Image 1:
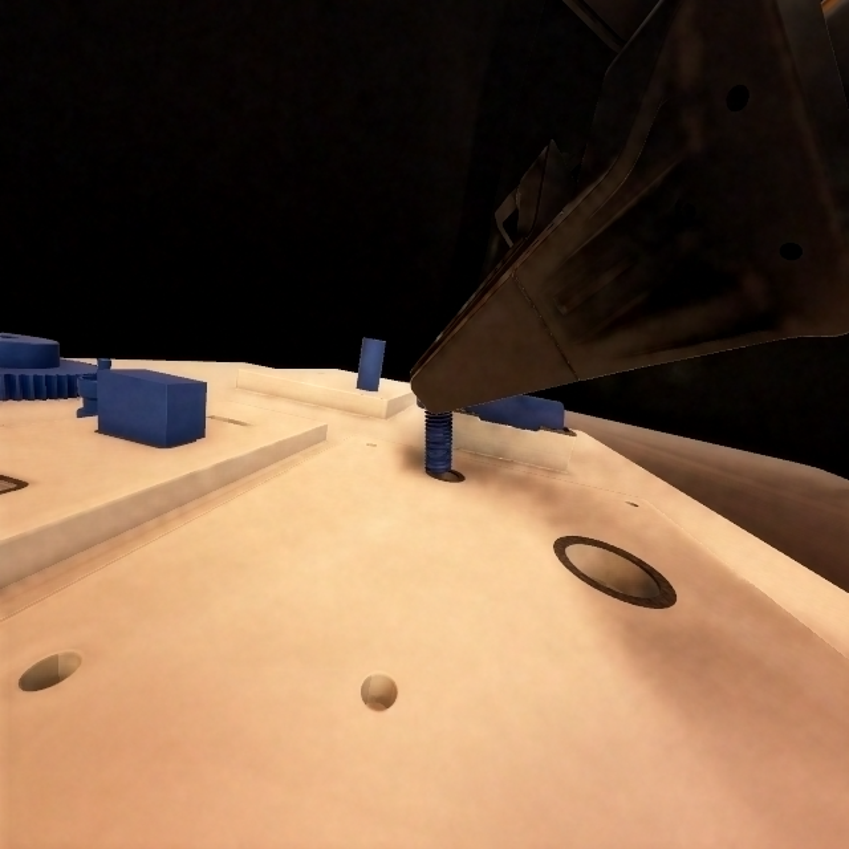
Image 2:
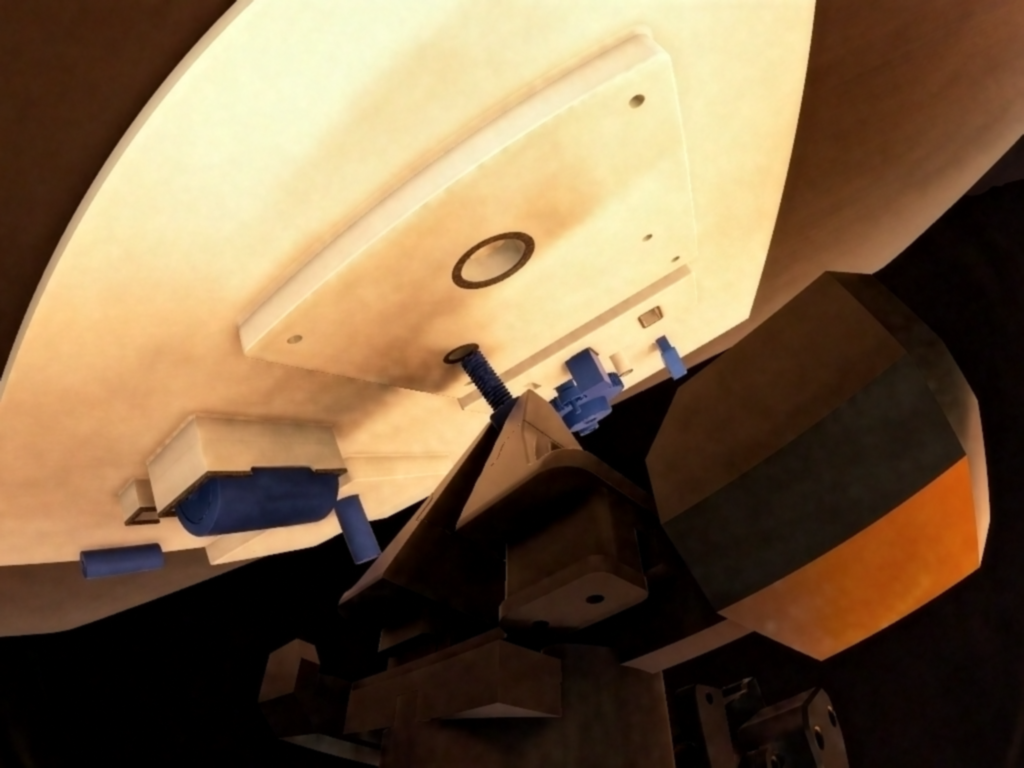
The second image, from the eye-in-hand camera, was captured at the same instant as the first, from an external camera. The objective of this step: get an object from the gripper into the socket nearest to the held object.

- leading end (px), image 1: [438, 468]
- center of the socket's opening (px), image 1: [445, 474]
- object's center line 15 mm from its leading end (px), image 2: [496, 394]

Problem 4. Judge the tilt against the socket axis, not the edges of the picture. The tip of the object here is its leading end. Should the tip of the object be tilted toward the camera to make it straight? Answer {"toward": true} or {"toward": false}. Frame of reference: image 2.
{"toward": false}
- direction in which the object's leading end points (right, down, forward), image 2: [-0.57, -0.80, 0.16]
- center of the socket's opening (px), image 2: [461, 353]
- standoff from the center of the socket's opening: 2 mm
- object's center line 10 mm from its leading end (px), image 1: [438, 437]
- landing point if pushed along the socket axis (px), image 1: [437, 473]

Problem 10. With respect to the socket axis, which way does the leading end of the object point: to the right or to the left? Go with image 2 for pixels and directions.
left

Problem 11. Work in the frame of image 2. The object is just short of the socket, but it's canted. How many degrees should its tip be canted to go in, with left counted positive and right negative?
-10°
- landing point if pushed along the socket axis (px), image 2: [468, 352]

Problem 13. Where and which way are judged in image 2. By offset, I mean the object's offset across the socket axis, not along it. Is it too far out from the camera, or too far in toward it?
Too far out from the camera, 2 mm.

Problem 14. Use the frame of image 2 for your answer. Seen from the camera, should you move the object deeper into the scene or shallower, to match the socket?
Shallower
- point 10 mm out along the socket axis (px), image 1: [451, 443]
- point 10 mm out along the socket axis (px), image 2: [473, 380]
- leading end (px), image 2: [470, 357]
